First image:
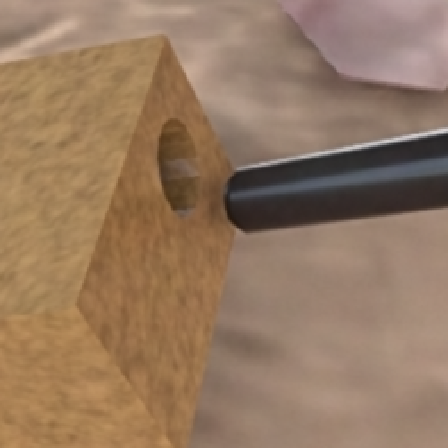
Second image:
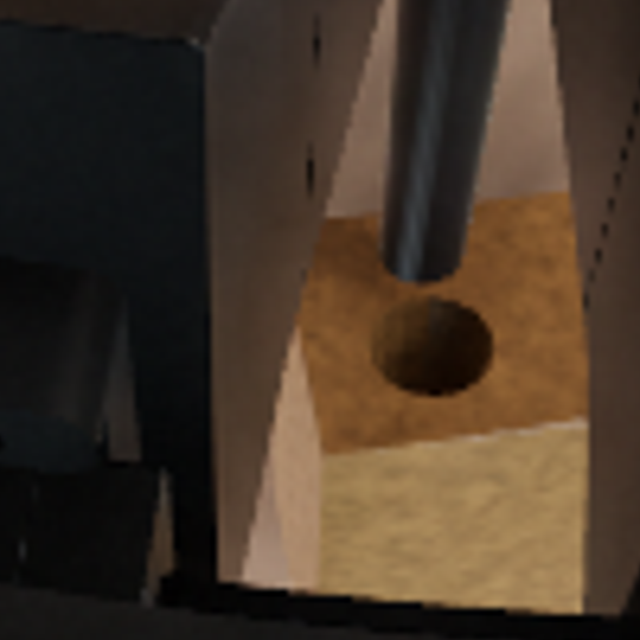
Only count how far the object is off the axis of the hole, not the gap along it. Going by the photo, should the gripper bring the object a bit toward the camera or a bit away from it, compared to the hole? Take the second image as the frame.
A bit toward the camera, 7.0 mm.
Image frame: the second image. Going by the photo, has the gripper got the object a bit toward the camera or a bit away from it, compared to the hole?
A bit away from the camera, 7.0 mm.
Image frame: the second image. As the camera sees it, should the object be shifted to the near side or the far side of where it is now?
the near side
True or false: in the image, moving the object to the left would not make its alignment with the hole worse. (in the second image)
False
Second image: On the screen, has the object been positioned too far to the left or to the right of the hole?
It has been positioned too far to the left.
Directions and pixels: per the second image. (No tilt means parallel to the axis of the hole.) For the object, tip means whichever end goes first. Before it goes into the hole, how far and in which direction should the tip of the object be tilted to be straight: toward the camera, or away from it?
1.5° toward the camera
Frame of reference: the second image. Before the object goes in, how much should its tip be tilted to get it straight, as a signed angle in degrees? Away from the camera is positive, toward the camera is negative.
-1.5°
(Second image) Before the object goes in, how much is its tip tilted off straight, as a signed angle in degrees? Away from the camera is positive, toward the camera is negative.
+1.5°
